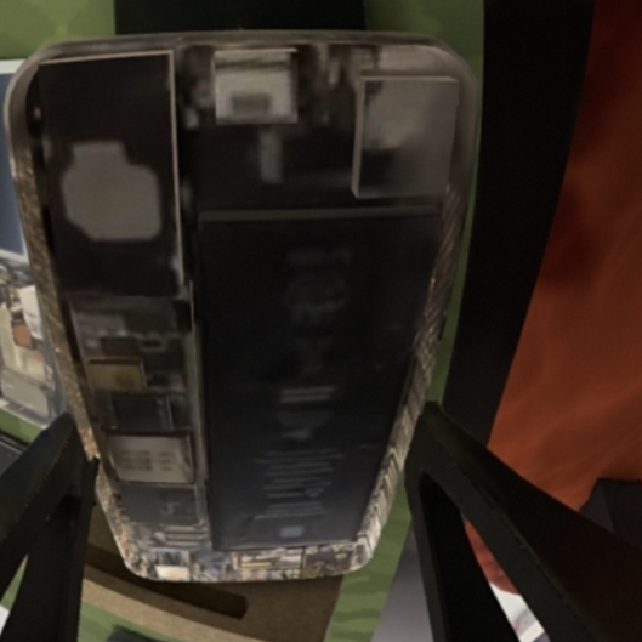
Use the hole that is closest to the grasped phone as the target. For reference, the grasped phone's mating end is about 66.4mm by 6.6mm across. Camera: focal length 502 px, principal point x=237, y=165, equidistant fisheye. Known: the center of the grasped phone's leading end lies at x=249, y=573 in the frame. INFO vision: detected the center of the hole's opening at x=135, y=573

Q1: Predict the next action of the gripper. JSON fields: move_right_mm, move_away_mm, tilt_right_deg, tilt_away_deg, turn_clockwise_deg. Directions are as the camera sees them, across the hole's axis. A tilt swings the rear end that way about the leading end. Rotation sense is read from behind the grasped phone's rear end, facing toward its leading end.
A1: {"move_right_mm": -31.8, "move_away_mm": 5.6, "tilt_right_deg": 2, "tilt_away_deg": 11, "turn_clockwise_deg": 21}
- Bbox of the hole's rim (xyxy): [36, 525, 253, 620]
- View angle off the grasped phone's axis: 24.5 deg
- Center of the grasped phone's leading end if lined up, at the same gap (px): x=134, y=569
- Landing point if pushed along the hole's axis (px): x=249, y=577
